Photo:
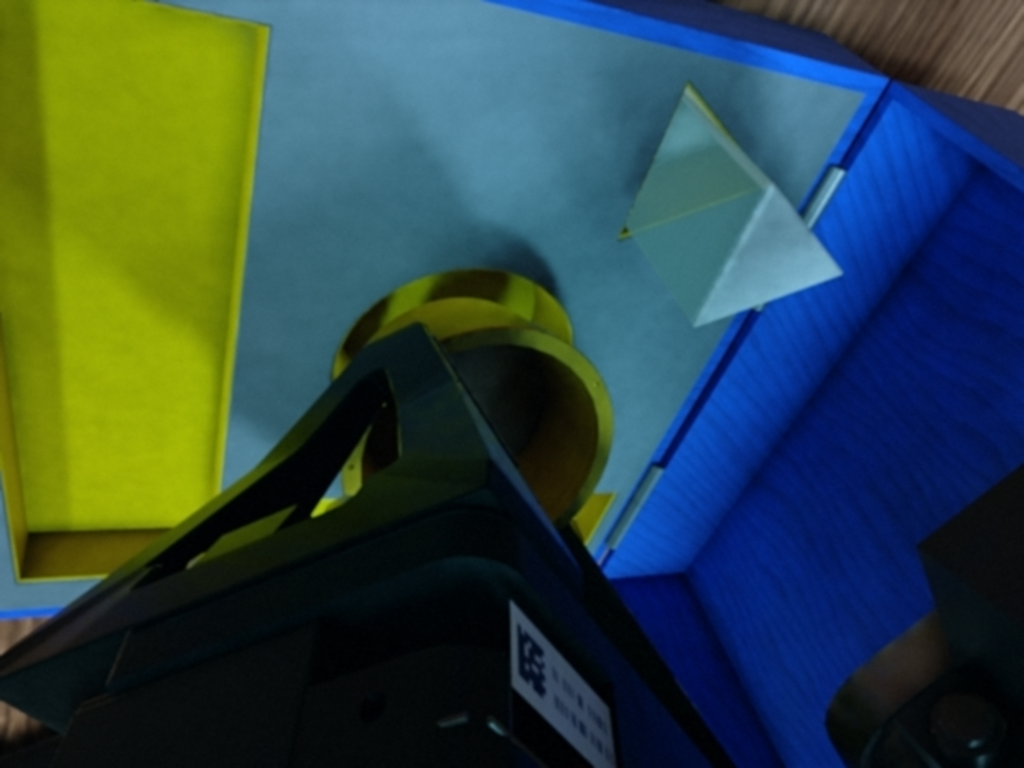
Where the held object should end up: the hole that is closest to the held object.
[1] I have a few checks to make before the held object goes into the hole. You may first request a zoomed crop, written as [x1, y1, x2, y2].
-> [80, 150, 640, 710]
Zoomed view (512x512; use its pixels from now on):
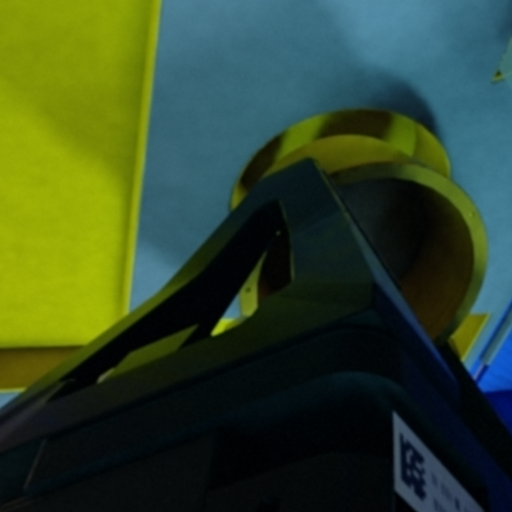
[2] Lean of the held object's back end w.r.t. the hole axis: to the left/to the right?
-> right
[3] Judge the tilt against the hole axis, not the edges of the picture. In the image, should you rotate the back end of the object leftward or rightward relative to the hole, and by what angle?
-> Leftward, 7°
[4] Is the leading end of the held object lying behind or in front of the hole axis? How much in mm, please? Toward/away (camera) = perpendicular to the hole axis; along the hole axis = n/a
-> in front, 1.9 mm
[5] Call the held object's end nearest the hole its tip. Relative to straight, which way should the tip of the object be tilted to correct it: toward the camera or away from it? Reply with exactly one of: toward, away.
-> toward
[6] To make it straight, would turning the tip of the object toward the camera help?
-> Yes
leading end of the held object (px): (338, 228)
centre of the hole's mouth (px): (344, 201)
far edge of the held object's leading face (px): (366, 302)
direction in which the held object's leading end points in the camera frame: [-0.33, -0.44, 0.83]
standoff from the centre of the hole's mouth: 10.1 mm
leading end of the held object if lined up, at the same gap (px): (353, 228)
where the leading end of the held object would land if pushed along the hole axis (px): (330, 201)
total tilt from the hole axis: 16 deg
